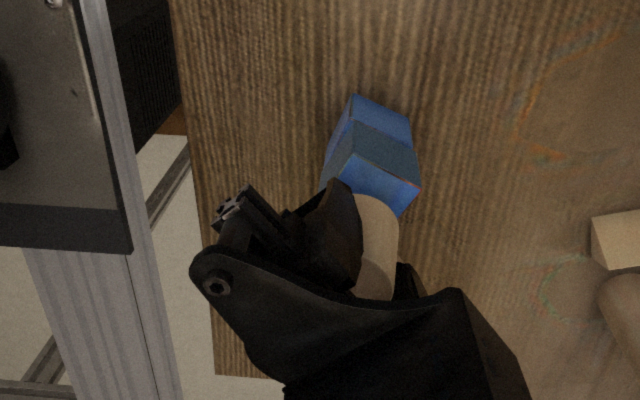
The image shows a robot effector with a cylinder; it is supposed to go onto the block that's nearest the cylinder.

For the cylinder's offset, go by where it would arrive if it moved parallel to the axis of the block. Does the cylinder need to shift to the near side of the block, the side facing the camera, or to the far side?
near
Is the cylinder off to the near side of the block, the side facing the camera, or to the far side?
far
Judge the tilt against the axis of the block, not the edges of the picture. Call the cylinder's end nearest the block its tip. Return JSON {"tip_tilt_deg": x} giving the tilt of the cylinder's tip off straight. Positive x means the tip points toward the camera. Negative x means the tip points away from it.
{"tip_tilt_deg": 4}
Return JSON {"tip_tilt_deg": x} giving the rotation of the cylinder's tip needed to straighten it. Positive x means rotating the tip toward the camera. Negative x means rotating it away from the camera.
{"tip_tilt_deg": -4}
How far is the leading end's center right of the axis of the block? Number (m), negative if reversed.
-0.0033
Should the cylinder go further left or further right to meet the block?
right
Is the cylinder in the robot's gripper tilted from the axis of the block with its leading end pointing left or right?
right
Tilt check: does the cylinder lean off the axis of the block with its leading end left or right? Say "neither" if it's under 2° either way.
right
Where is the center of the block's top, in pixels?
(367, 200)
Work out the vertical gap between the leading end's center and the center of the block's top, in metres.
0.0128
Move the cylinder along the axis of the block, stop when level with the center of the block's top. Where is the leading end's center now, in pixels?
(358, 207)
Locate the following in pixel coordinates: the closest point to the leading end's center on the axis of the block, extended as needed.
(366, 219)
